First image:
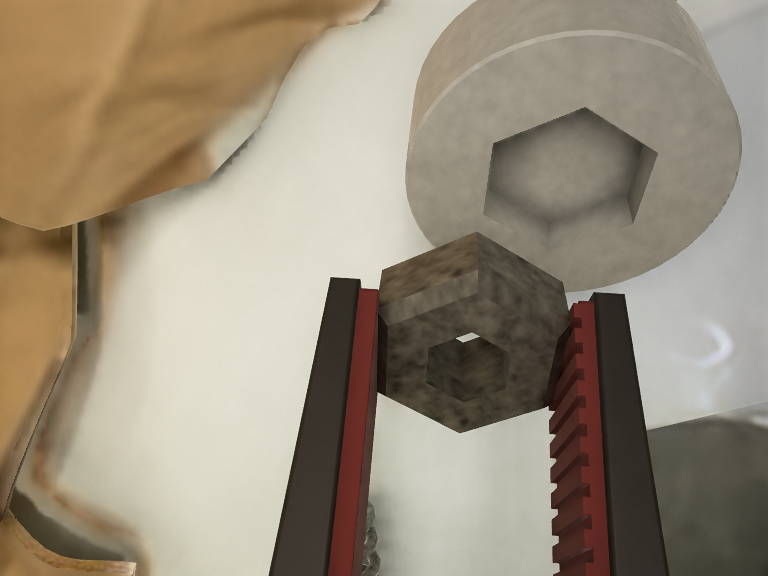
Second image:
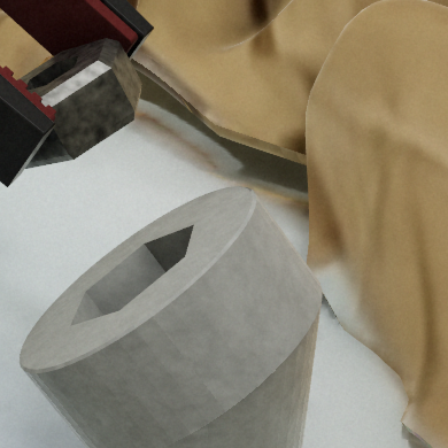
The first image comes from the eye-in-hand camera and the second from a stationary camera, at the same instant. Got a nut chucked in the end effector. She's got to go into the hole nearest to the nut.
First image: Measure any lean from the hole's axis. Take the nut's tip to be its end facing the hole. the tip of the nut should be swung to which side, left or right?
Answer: right

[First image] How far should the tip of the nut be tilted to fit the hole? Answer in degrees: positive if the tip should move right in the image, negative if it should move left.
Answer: +2°

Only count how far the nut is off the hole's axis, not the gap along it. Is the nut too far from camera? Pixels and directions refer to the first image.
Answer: Yes

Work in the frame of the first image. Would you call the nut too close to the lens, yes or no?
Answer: No

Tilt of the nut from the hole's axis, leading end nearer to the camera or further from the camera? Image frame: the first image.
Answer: further

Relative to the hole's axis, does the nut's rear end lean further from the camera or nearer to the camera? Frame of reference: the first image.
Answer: nearer

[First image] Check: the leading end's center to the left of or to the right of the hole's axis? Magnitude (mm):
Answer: left, 19.5 mm

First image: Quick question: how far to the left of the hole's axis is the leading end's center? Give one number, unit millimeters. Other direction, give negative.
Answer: 19.5
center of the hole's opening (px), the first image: (565, 185)
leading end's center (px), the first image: (466, 310)
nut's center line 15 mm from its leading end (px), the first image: (467, 366)
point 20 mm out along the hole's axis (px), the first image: (575, 255)
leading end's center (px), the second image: (83, 131)
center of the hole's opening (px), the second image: (132, 275)
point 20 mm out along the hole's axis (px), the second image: (78, 205)
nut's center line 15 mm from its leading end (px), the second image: (52, 75)
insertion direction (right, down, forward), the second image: [0.61, 0.77, 0.20]
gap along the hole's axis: 30.0 mm
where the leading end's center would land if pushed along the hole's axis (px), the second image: (159, 232)
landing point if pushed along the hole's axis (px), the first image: (468, 201)
